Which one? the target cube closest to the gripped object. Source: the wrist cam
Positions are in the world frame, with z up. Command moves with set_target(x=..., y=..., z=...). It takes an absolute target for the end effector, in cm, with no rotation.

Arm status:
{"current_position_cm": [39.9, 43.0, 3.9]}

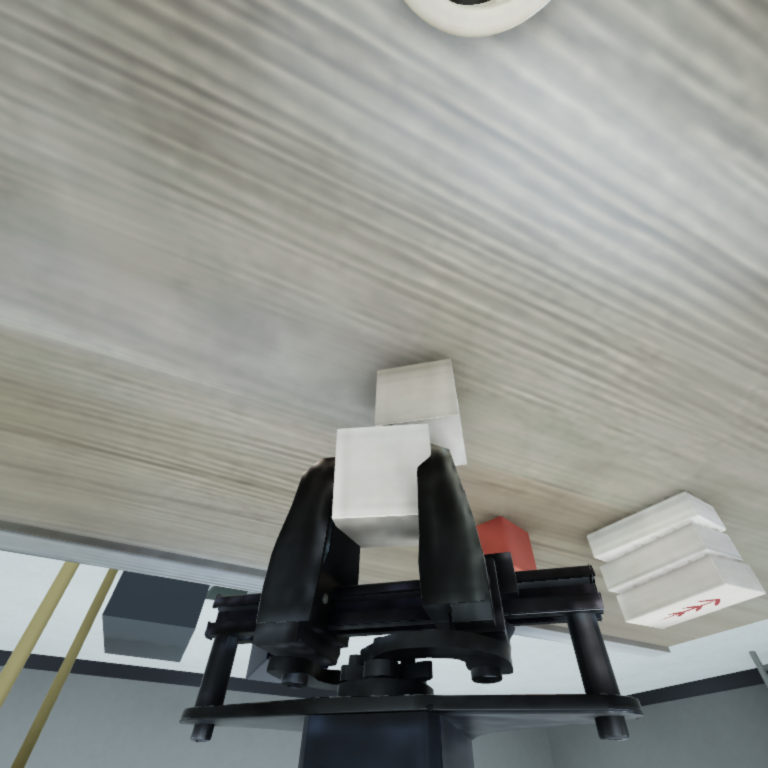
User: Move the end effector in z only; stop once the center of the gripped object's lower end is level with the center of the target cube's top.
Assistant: set_target(x=39.9, y=43.0, z=3.4)
